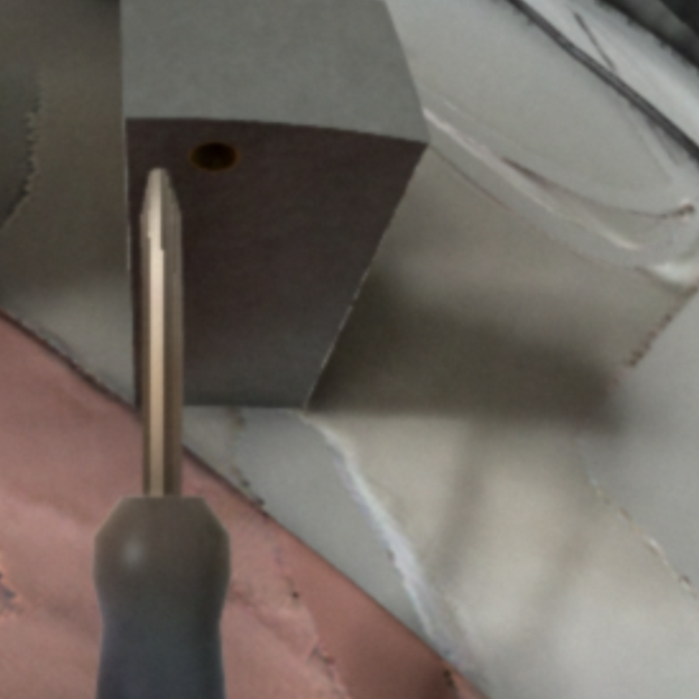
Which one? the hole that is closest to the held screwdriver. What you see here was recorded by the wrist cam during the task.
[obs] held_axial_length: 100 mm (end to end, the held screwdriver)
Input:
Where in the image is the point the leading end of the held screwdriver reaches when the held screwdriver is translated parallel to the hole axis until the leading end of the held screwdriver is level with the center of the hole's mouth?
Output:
(159,157)
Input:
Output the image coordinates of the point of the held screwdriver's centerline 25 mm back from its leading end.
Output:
(163,389)
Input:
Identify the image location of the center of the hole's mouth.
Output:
(214,156)
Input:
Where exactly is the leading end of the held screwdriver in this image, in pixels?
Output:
(159,168)
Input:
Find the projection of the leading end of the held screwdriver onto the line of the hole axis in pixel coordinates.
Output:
(215,168)
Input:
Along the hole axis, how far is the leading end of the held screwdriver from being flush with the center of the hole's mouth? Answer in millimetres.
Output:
1.8 mm
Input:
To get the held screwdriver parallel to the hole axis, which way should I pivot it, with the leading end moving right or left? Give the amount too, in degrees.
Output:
2 deg left
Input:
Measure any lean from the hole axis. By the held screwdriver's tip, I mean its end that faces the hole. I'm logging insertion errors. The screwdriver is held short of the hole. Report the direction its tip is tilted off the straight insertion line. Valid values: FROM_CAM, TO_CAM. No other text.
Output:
TO_CAM
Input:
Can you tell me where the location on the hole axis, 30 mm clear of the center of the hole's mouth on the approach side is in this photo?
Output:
(232,391)
